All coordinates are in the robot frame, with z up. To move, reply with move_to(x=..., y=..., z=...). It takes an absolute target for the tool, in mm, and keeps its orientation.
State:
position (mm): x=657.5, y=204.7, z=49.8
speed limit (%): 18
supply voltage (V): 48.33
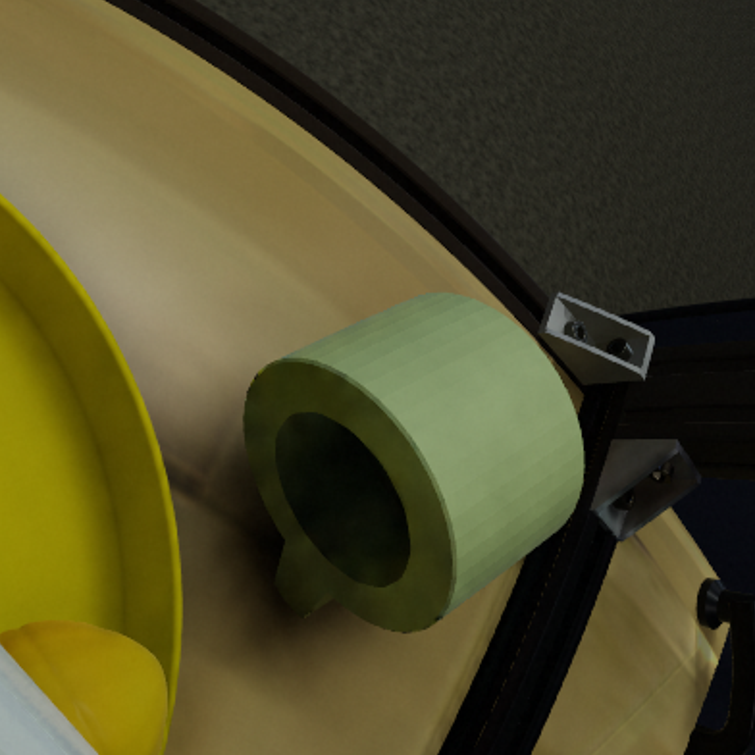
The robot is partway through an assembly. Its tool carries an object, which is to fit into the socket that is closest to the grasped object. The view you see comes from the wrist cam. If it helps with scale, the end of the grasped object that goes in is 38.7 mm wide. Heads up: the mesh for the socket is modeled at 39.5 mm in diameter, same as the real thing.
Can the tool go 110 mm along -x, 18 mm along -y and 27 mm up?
move_to(x=547.5, y=186.7, z=76.8)
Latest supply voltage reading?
48.33 V
